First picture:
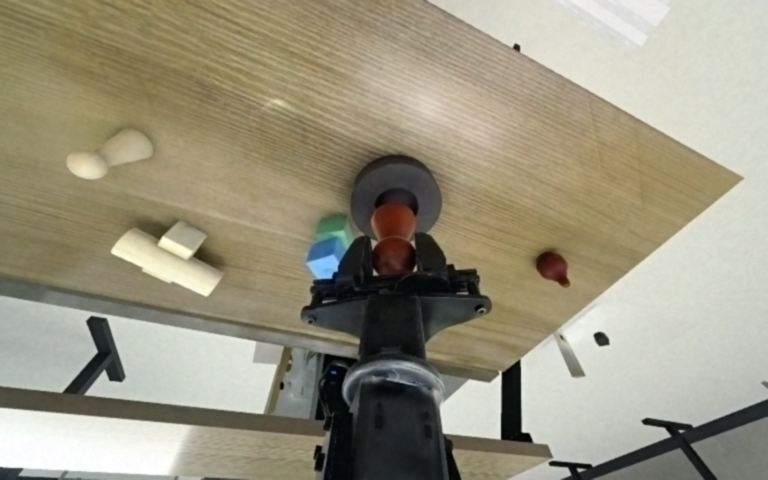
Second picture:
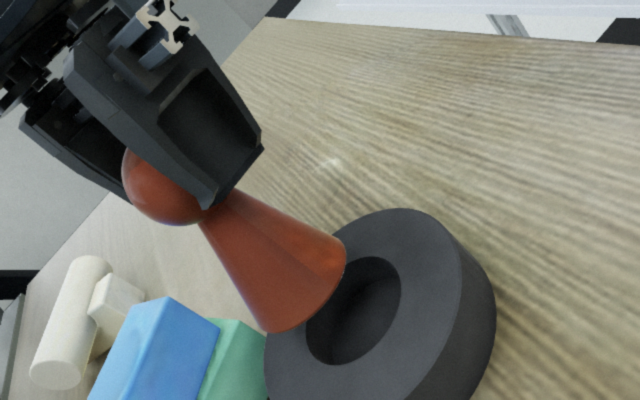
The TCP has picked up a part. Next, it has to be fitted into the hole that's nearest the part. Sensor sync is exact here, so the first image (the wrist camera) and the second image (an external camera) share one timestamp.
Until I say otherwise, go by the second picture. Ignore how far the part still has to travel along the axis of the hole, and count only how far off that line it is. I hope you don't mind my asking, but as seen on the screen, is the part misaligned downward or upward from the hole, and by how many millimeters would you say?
Downward, 3.9 mm
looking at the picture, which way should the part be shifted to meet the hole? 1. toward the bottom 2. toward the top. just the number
2
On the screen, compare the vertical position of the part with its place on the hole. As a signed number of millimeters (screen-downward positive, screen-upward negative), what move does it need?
-3.9 mm
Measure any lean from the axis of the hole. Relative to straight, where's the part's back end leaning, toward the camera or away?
It's leaning away from the camera.
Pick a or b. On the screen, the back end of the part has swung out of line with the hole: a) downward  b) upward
b
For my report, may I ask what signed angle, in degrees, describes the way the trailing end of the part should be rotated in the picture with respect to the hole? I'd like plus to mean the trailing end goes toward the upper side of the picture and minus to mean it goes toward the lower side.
-5°
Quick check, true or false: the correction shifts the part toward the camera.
True
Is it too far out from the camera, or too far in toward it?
Too far out from the camera, 3.3 mm.
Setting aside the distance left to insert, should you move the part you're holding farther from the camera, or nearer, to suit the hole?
Nearer
